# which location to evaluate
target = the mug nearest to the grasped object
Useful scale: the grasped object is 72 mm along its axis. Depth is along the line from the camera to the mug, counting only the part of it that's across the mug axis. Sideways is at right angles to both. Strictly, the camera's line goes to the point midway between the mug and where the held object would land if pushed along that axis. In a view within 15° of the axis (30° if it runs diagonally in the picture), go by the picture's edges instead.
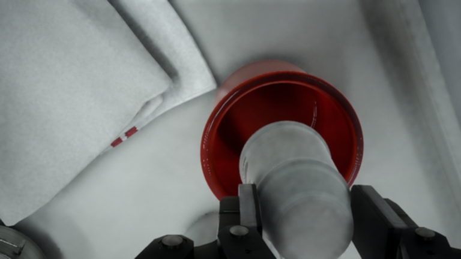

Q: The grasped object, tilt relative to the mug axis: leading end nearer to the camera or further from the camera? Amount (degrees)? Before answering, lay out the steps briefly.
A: Leading end at (284, 164)
50 mm back along its center line: (302, 207)
If it were straight, that would be at (305, 216)
The difference has a component of 8.5 px nearer to the camera
At about 2.26 px/mm, that's 8.5 / 2.26 = 3.8 mm
Its rear end leans asin(3.8 / 50) = 4° that way, so its leading end points further from the camera
So: further, 4°
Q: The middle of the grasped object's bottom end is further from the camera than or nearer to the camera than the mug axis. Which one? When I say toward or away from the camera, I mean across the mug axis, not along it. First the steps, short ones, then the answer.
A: Leading end at (284, 164), mug at (281, 153)
Gap along the axis ≈ 25.8 mm
Pushed straight in, it lands at (277, 146)
Its miss has a component of 7.9 px nearer to the camera
Scale that way ≈ 1.66 px/mm
Offset = 7.9 / 1.66 = 4.8 mm
So: nearer
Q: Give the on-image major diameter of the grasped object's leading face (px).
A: 92 px
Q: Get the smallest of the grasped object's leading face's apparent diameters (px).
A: 85 px
